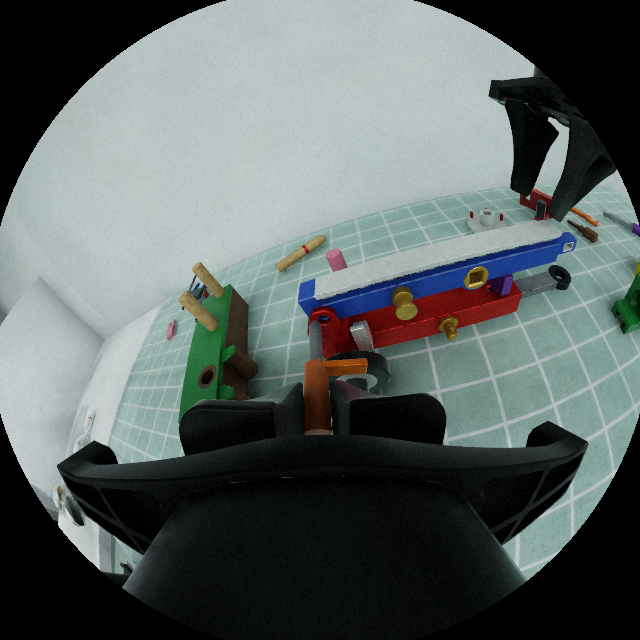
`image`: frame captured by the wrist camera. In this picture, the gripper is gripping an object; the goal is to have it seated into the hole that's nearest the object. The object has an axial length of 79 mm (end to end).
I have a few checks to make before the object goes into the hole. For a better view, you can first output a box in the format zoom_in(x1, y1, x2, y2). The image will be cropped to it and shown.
zoom_in(260, 280, 360, 380)
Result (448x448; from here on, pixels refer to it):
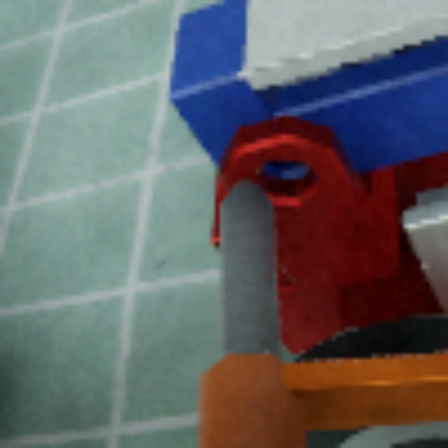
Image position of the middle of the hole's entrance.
x=285, y=183
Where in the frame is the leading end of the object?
x=246, y=190
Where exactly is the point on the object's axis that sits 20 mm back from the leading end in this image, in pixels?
x=249, y=286
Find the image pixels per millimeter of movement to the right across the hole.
6.5
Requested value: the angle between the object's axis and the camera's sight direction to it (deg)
42
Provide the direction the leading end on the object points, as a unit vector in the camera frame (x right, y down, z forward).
[-0.03, -0.66, 0.75]
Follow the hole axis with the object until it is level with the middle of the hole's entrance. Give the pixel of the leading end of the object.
x=247, y=183
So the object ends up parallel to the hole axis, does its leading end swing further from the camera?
no
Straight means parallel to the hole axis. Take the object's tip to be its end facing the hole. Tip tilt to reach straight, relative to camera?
8° toward the camera.
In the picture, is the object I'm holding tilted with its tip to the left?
Yes
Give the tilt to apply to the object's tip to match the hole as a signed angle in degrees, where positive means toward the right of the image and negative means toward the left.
+3°
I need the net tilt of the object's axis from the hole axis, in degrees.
9
